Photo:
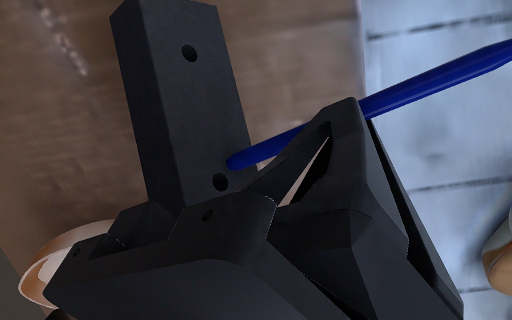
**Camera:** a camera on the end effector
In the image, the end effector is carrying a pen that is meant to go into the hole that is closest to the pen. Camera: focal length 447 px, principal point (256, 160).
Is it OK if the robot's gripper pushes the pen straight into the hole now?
Not yet. Tilt the pen's rear end 7° to the near side, pivoting on its leading end. Move the pen 5.6 mm toward the bottom of the picture and 8.8 mm to the near side. Then push it straight in.
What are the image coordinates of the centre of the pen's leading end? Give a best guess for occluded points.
(230, 164)
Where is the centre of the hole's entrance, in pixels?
(220, 182)
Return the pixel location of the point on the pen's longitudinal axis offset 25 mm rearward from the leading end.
(272, 147)
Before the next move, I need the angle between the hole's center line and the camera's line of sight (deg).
41
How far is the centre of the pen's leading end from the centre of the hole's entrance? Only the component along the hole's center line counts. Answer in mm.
0.8 mm
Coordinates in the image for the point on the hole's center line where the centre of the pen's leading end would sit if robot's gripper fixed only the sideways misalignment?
(221, 181)
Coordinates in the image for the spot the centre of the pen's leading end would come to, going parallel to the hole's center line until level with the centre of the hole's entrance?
(229, 164)
